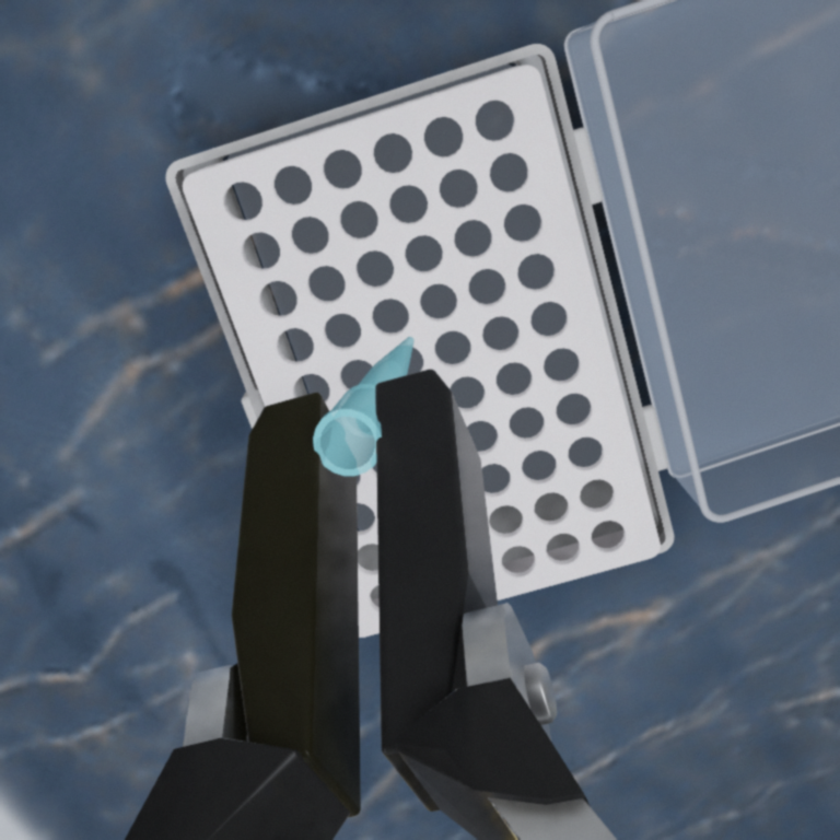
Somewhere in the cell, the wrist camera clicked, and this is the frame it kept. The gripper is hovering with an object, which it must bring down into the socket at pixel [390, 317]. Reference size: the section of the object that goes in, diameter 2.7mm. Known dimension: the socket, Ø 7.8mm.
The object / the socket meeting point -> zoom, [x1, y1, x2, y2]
[350, 270, 500, 420]
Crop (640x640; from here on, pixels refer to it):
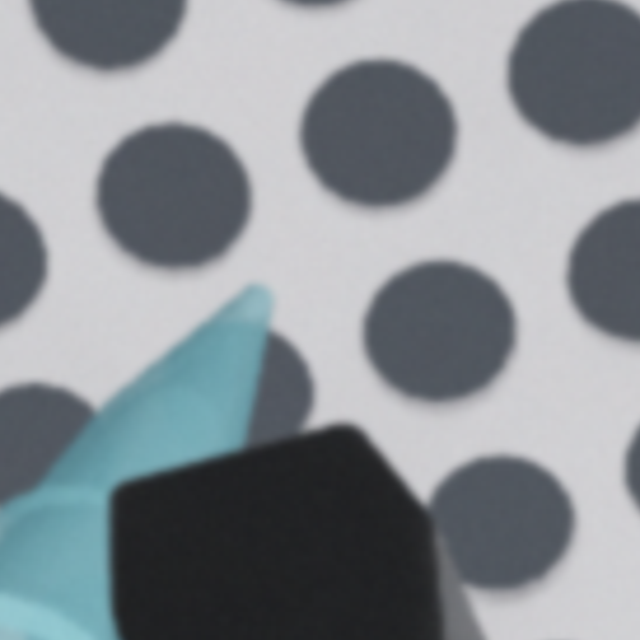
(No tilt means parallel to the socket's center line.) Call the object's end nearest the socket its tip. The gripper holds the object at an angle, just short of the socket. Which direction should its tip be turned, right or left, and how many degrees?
Left, 7 degrees
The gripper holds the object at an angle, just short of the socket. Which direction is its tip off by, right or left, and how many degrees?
Right, 7 degrees
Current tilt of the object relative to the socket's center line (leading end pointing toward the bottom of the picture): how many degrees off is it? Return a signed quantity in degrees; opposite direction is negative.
3
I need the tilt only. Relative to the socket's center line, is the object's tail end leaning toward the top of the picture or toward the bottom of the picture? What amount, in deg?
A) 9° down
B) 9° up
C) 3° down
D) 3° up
D
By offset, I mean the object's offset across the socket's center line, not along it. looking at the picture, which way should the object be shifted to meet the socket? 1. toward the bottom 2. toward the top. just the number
2
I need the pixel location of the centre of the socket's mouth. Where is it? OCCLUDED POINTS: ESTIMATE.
(173, 201)
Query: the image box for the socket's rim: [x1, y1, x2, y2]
[94, 124, 251, 278]
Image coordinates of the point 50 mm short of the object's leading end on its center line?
(85, 573)
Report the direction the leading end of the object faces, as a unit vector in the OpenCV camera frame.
[0.11, -0.27, 0.96]
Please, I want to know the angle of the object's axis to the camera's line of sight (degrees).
13°
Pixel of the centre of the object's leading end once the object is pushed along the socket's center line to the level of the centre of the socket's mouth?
(258, 240)
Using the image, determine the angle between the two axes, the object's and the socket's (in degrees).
7°
